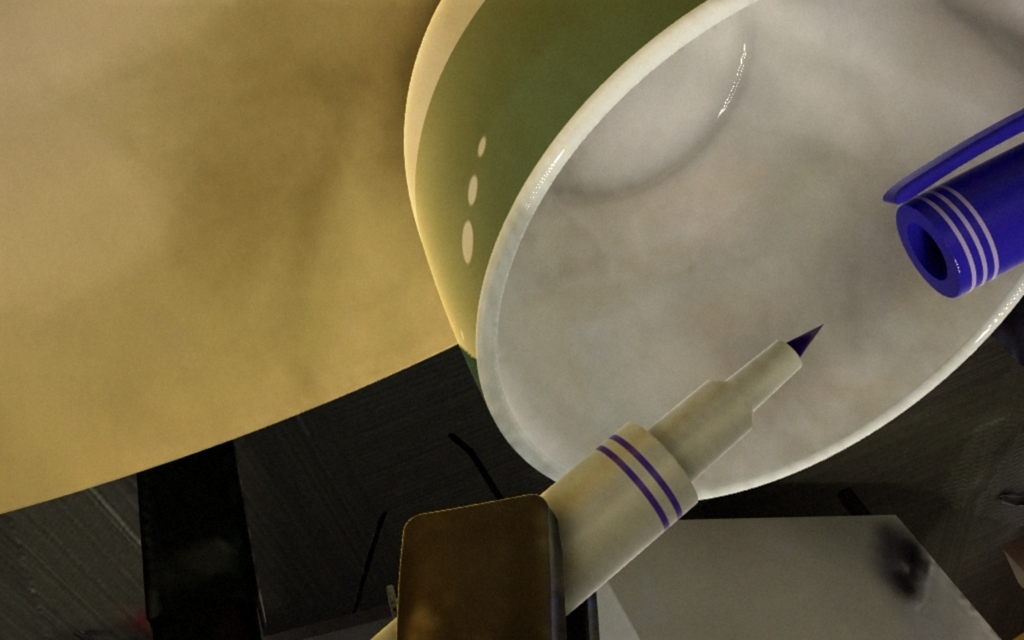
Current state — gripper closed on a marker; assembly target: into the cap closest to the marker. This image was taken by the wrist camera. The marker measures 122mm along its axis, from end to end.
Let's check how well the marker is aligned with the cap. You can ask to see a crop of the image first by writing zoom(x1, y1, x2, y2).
zoom(534, 150, 1024, 640)
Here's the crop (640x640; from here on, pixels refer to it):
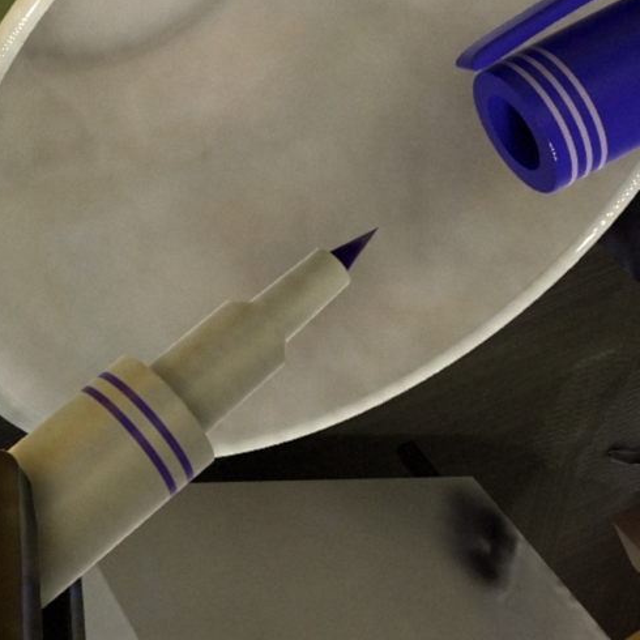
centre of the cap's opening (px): x=513, y=132
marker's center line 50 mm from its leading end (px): x=69, y=491
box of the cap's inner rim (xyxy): [487, 95, 539, 170]
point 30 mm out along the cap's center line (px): x=304, y=242
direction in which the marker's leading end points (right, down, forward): [0.77, -0.60, 0.19]
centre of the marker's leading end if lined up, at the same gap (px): x=354, y=215
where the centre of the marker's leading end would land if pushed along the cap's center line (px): x=547, y=138
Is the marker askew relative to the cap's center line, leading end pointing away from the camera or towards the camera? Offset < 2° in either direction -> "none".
away
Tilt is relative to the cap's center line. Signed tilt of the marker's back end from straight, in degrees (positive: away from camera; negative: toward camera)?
-13°
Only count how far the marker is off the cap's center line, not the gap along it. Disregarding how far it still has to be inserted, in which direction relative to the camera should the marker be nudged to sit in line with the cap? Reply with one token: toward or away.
away
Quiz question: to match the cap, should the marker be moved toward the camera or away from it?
Away from it
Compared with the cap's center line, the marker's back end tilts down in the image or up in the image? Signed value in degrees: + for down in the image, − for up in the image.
12
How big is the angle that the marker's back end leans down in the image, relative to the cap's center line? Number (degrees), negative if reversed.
12
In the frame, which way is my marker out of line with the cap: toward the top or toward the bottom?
bottom
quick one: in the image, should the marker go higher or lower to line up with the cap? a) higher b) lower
a
